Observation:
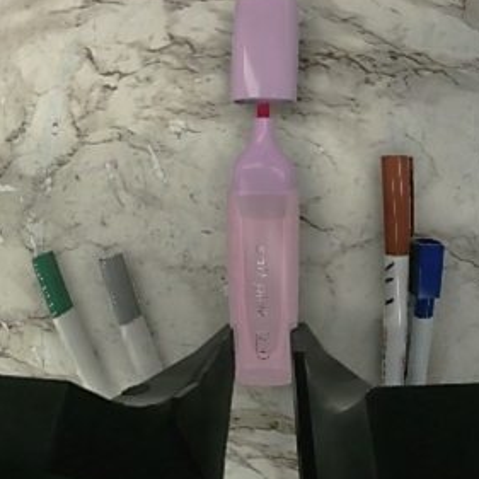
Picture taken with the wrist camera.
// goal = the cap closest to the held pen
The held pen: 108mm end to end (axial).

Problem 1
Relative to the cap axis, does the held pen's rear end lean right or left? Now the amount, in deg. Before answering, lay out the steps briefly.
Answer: Leading end at [263, 102]
50 mm back along its center line: [262, 243]
If it were straight, that would be at [261, 243]
The difference has a component of 1.2 px right
At about 2.8 px/mm, that's 1.2 / 2.8 = 0.4 mm
Its rear end leans asin(0.4 / 50) = 0° that way
Answer: 0°
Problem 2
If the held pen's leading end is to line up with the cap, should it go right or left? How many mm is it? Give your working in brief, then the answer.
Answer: Leading end at [263, 102], cap at [263, 101]
Gap along the axis ≈ 2.5 mm
Pushed straight in, it lands at [263, 95]
Its miss has a component of 0.1 px right
Scale that way ≈ 2.87 px/mm
Offset = 0.1 / 2.87 = 0.0 mm
Answer: 0.0 mm
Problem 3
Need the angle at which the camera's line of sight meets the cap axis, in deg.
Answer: 81
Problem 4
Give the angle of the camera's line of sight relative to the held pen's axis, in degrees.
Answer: 82
